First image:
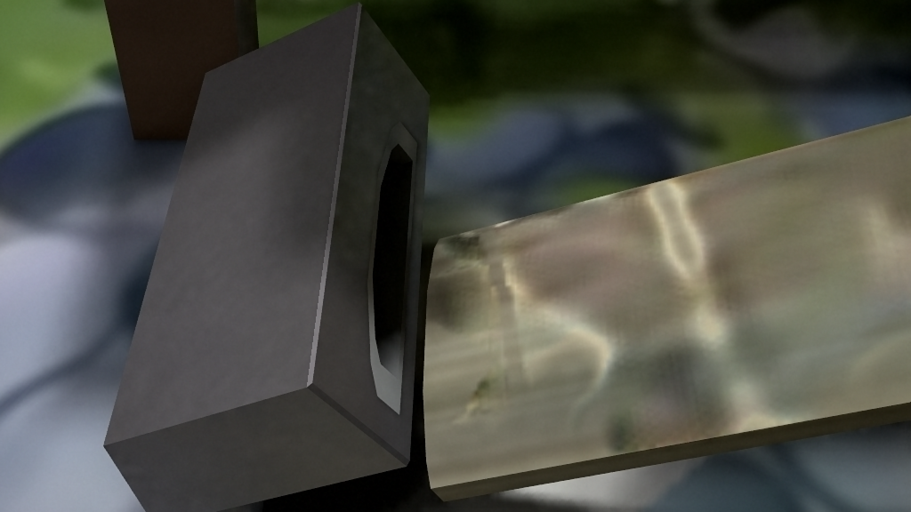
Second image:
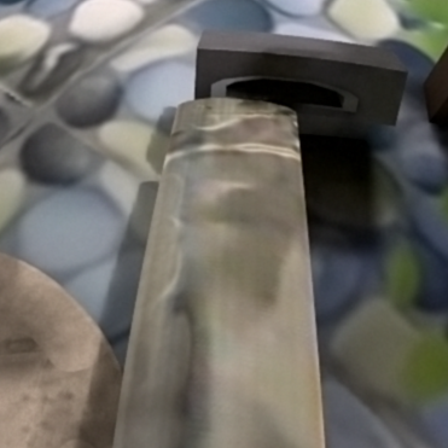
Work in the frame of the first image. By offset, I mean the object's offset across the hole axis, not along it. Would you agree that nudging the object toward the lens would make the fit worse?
Yes
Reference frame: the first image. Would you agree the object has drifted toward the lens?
Yes
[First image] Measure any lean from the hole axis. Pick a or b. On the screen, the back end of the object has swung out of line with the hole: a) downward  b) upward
a
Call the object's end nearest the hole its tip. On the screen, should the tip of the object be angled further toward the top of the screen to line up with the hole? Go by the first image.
No
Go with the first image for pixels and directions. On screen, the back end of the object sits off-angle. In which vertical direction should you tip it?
Up
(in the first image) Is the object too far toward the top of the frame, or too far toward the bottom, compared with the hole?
Too far toward the bottom
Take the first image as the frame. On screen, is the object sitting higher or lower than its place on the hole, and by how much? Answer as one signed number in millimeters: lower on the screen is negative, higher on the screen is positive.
-19 mm
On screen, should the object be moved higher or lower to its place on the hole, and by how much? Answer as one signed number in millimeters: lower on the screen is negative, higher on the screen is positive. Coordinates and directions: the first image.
+19 mm
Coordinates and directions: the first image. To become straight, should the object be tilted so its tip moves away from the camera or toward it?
It should be tilted so its tip moves away from the camera.
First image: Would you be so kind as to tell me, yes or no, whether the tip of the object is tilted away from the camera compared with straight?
No
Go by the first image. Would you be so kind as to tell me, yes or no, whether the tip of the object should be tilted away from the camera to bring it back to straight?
Yes
